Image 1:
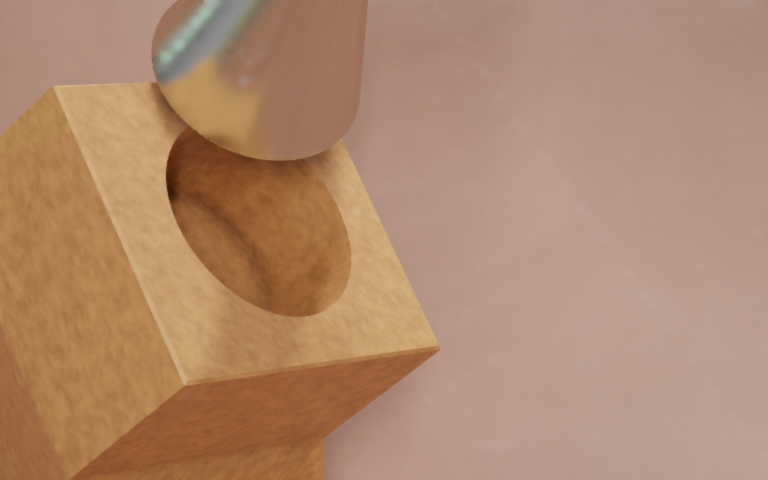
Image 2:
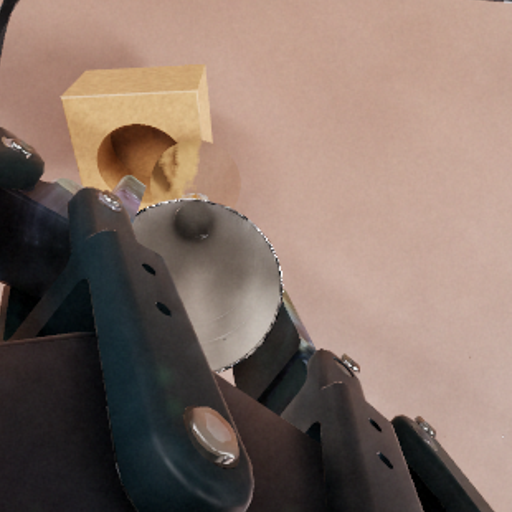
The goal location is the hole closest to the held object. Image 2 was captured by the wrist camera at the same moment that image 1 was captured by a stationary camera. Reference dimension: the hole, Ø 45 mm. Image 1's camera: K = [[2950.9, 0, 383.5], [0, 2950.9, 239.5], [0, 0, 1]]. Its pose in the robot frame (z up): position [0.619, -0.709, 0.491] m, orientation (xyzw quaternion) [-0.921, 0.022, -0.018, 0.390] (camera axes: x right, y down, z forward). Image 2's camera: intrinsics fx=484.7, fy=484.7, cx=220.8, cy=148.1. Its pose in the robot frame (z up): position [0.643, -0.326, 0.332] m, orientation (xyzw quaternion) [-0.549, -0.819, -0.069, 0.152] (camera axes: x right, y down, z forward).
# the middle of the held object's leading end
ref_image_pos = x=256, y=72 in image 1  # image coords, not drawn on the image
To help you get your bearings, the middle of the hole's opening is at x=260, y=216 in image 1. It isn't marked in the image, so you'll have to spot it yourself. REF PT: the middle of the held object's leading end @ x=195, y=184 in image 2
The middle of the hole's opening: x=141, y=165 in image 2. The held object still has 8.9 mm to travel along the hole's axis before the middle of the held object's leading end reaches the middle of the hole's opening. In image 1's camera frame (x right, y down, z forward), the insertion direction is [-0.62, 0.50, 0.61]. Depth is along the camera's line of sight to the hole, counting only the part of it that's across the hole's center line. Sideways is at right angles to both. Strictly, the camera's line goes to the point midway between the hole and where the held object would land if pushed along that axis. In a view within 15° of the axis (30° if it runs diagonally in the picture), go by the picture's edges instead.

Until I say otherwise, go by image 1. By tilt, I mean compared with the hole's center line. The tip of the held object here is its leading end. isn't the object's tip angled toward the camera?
no

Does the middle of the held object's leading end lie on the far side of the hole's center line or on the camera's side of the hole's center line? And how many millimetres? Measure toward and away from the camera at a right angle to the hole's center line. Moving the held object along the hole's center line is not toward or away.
Far side, 18 mm

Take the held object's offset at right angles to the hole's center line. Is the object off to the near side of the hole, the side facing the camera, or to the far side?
far

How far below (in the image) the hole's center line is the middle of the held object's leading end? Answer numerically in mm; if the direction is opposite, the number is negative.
-22

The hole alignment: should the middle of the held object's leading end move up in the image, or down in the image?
Down

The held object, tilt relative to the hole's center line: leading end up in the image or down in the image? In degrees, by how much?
Down, 13.8 degrees

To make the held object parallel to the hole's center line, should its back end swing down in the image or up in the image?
Down
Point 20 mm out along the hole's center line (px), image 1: x=321, y=164
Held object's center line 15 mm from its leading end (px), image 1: x=278, y=26
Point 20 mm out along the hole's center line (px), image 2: x=132, y=186
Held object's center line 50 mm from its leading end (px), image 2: x=193, y=214
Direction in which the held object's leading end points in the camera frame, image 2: [-0.04, -0.16, 0.99]
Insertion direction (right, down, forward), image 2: [0.06, -0.46, 0.89]
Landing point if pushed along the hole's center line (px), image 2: x=197, y=174
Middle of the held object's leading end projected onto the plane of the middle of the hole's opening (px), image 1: x=229, y=96
